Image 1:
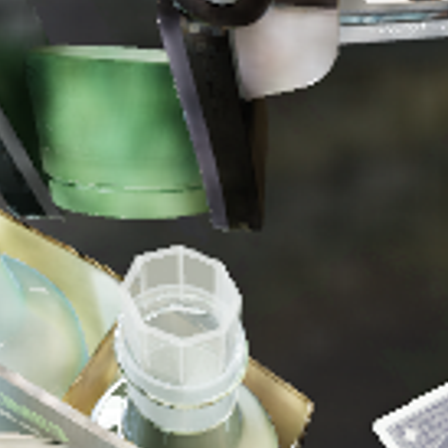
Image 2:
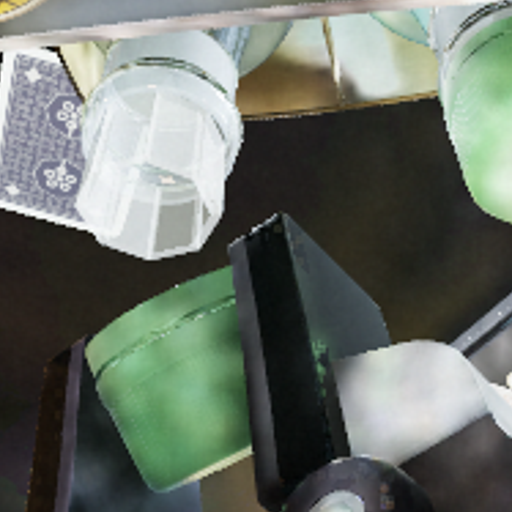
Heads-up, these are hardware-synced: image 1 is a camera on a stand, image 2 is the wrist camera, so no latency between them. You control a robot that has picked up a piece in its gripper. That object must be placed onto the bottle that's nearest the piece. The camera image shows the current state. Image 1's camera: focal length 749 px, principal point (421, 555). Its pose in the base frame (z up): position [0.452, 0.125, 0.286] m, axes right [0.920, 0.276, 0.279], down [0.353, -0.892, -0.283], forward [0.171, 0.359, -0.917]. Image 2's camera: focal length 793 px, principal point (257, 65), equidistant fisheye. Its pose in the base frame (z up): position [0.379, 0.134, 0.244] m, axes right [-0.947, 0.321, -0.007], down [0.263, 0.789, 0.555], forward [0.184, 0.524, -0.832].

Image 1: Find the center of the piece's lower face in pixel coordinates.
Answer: (140, 199)

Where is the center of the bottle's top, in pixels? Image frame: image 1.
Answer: (181, 295)

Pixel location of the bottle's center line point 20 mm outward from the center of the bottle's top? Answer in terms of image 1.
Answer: (179, 216)

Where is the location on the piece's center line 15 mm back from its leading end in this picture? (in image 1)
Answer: (124, 84)

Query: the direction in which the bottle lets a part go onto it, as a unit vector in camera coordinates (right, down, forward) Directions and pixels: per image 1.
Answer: [-0.28, 0.28, 0.92]

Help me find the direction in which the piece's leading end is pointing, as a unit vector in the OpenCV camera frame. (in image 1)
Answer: [-0.07, 0.80, 0.59]

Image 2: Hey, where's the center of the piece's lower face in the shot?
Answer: (179, 313)

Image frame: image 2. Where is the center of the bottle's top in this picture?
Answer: (147, 210)

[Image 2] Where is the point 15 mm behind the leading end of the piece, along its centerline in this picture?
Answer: (236, 423)

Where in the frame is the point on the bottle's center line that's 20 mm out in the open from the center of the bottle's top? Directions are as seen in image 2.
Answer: (130, 322)

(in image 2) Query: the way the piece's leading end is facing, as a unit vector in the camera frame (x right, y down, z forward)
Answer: [-0.46, -0.77, 0.44]

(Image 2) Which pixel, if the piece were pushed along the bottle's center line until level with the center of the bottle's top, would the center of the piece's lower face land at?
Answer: (190, 202)

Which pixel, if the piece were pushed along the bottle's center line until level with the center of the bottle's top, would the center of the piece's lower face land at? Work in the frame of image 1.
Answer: (147, 278)

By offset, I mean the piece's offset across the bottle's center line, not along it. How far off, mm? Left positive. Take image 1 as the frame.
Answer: 5.6 mm

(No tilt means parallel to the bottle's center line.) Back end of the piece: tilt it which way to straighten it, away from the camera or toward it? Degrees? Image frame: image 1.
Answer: Toward the camera, 38°

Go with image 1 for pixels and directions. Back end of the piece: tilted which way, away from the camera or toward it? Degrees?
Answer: Away from the camera, 38°

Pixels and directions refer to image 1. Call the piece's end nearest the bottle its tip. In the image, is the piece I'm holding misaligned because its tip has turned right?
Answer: Yes

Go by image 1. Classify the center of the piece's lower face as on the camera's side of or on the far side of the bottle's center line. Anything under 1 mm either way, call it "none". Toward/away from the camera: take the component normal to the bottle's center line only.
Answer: Far side

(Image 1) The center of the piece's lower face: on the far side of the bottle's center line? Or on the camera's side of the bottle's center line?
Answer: Far side

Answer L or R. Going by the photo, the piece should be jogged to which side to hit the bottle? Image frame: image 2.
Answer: L

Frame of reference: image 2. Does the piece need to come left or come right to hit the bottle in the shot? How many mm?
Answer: Left, 5.8 mm

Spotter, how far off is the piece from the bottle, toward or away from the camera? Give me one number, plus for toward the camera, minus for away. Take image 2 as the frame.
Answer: +2.7 mm

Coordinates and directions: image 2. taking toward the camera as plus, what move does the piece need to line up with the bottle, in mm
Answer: -2.7 mm
